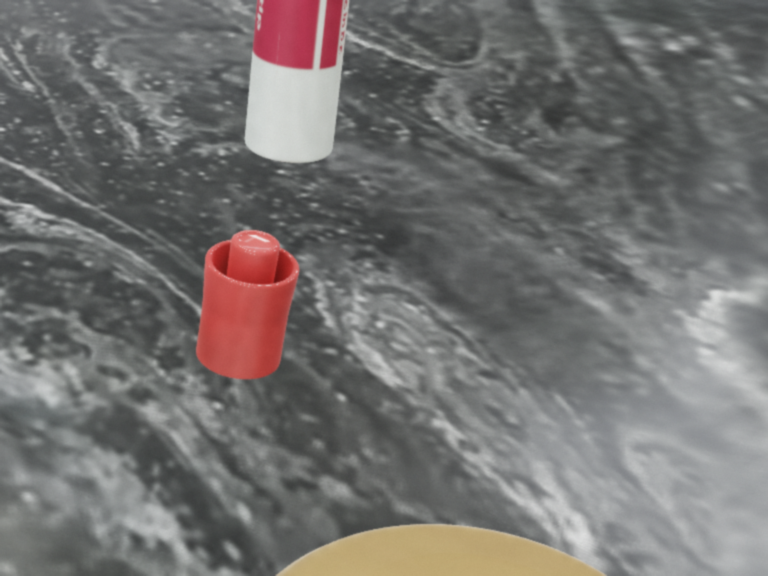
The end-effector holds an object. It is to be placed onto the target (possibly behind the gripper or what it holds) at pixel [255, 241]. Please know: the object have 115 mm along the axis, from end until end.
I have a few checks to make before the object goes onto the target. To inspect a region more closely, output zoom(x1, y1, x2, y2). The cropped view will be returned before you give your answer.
zoom(80, 0, 500, 420)
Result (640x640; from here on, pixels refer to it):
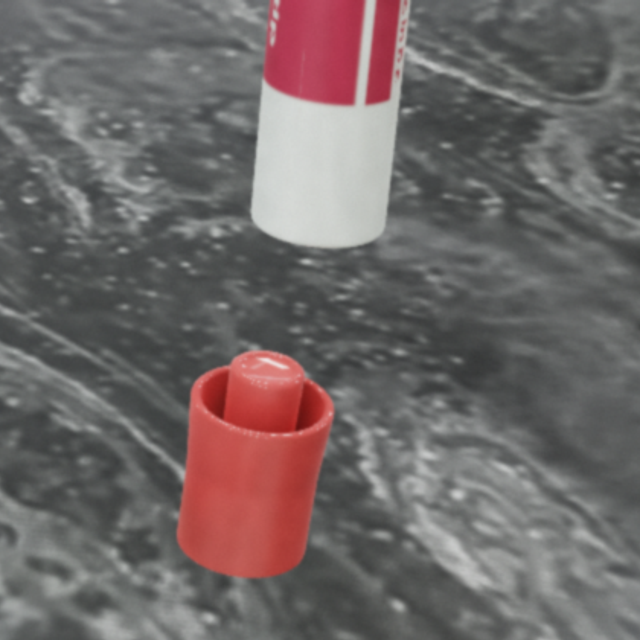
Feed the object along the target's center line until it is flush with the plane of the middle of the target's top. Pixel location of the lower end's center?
[293, 376]
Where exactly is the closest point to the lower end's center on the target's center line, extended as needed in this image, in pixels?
[291, 215]
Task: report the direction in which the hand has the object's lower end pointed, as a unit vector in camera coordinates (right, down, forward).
[-0.11, 0.90, 0.41]
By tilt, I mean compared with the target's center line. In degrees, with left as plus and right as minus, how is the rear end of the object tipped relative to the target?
+3°
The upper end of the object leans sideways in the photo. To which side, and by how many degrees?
Left, 3°
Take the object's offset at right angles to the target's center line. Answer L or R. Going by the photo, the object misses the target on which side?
R
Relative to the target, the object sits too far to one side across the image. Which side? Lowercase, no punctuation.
right
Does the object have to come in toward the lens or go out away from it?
out
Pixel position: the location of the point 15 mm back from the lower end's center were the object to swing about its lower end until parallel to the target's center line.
[334, 117]
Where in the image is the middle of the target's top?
[268, 367]
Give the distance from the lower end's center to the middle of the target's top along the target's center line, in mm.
22.1
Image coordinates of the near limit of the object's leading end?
[313, 249]
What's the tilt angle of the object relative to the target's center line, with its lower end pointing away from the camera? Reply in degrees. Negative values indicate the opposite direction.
-6
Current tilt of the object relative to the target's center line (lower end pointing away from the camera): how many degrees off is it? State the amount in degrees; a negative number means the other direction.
-6
